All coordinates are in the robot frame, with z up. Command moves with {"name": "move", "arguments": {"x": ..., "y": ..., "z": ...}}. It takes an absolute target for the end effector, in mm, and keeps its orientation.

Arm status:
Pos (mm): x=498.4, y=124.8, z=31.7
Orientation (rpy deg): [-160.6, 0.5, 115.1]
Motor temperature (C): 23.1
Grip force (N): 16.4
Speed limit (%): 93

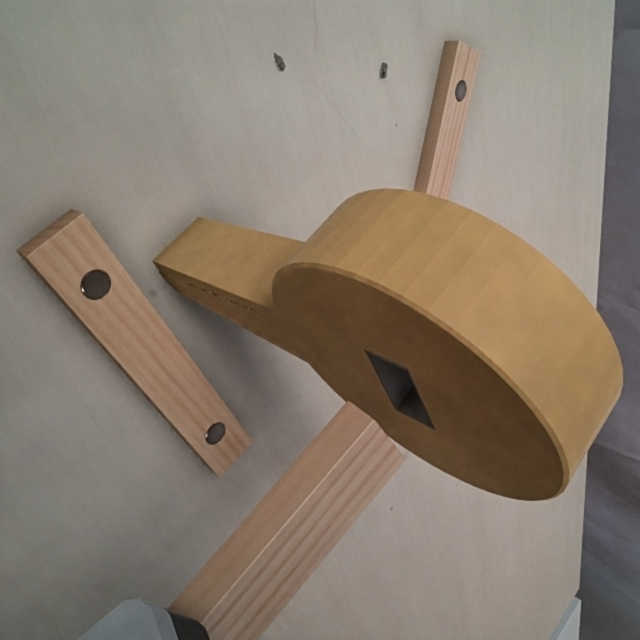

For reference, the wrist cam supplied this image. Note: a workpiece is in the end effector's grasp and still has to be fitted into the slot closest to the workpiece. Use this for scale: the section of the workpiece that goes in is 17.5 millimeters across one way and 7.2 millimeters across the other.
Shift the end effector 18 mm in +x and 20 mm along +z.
{"name": "move", "arguments": {"x": 516.4, "y": 124.8, "z": 51.7}}
